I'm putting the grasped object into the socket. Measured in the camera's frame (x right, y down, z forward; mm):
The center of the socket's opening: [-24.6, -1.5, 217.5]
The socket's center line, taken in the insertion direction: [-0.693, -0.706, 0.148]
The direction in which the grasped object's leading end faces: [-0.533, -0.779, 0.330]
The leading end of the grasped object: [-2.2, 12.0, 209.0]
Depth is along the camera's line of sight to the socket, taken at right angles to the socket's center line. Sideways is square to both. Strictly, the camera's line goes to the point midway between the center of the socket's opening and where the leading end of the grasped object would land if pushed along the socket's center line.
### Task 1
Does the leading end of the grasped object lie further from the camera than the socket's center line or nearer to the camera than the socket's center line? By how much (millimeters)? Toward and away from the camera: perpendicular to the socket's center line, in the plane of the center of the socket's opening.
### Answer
Nearer, 5.1 mm
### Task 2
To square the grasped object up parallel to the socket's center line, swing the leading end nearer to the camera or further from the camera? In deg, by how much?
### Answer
Nearer, 10 degrees
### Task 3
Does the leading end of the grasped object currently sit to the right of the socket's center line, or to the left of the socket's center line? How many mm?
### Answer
Right, 6.2 mm
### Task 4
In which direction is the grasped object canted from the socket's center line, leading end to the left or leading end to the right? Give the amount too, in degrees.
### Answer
Right, 10 degrees
